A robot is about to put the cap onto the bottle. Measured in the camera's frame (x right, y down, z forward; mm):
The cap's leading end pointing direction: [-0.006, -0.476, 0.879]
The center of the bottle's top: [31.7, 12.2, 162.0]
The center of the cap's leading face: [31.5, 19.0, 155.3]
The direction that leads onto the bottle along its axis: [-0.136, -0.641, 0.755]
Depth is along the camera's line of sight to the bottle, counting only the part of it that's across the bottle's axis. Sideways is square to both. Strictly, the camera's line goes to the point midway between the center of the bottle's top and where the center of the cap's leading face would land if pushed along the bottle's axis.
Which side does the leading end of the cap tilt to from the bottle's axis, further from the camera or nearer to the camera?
Further
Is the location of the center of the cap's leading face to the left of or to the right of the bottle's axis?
Left
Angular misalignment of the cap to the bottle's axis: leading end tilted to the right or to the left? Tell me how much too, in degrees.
2° right
